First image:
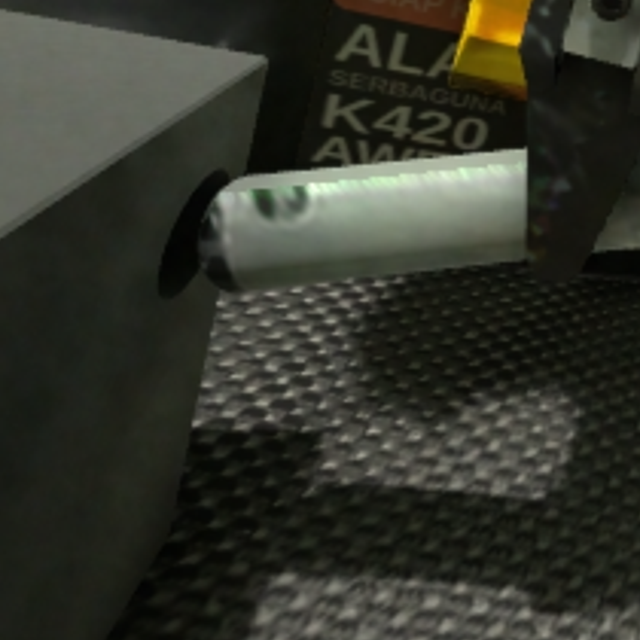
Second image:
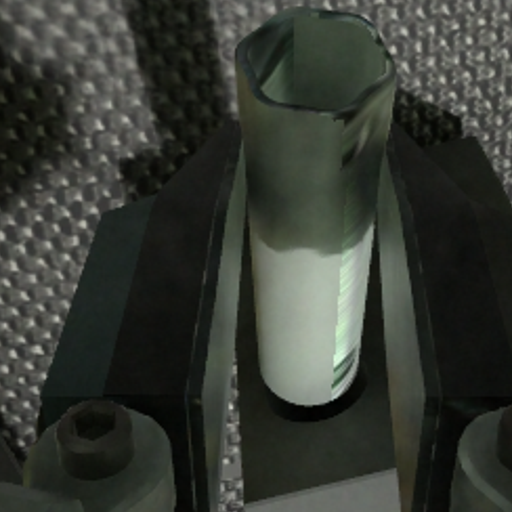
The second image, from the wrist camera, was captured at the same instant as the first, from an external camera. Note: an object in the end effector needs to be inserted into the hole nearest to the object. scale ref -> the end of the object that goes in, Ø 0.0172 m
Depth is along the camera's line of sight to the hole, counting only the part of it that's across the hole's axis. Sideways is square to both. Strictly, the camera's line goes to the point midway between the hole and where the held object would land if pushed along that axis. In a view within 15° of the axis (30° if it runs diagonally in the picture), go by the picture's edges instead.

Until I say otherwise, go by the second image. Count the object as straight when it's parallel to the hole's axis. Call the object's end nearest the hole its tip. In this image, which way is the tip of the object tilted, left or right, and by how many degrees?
Left, 8 degrees

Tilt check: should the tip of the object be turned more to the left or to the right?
right

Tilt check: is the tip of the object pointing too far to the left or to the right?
left

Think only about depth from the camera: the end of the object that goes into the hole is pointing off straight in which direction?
Away from the camera
